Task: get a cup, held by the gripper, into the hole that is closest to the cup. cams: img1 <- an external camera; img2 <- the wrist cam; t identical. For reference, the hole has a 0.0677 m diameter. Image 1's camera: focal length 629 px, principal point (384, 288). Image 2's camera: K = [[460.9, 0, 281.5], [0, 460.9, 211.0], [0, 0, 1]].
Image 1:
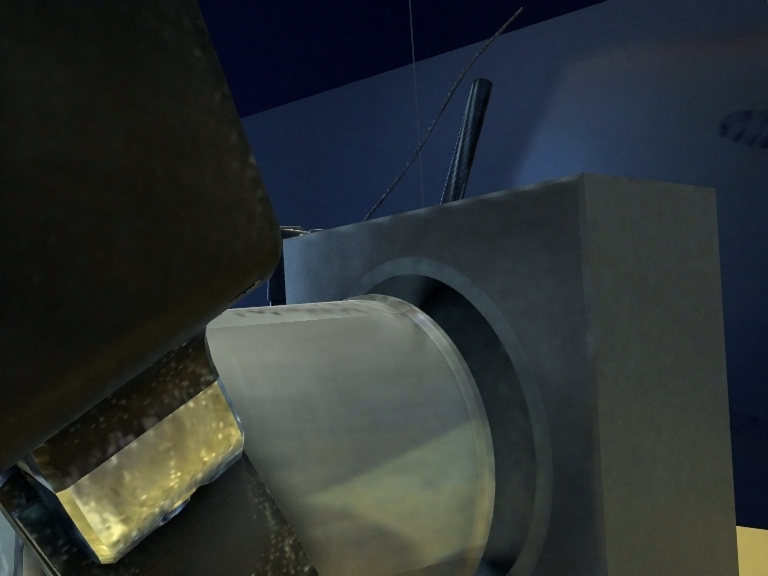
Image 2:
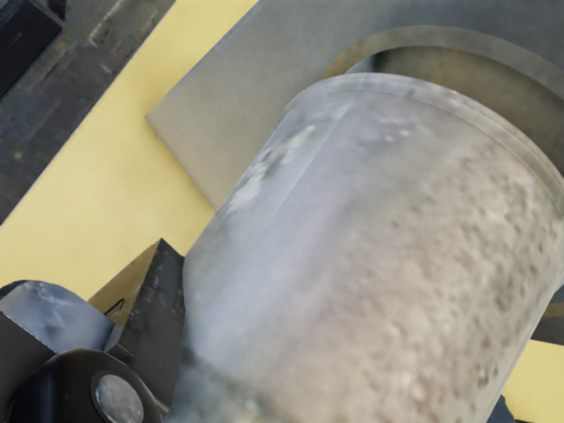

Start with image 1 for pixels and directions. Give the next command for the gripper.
Swing the cup's tail end 3° toward the bottom of the picture and 7° to the far side, pivoting on its leading end. Move the cup 2.1 mm toward the top of the picture and 4.0 mm to the near side. Then push it straight in.
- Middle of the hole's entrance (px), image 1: (413, 431)
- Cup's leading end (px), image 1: (372, 451)
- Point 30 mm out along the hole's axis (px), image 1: (288, 459)
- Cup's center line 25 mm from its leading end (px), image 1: (271, 468)
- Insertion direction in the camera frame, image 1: [0.80, -0.04, 0.60]
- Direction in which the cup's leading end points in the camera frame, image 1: [0.73, 0.05, 0.68]
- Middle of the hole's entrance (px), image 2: (443, 191)
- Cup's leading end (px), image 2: (403, 205)
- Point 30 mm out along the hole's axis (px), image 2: (360, 286)
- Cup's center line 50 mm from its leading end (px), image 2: (269, 414)
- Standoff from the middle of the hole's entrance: 8.6 mm
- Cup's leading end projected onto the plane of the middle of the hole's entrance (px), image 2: (425, 181)
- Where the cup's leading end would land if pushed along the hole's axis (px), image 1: (404, 443)
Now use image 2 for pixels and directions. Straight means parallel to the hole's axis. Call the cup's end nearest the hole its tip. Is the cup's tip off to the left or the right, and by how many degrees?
The left, 8°
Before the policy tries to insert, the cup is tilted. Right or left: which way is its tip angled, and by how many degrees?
Left, 8 degrees
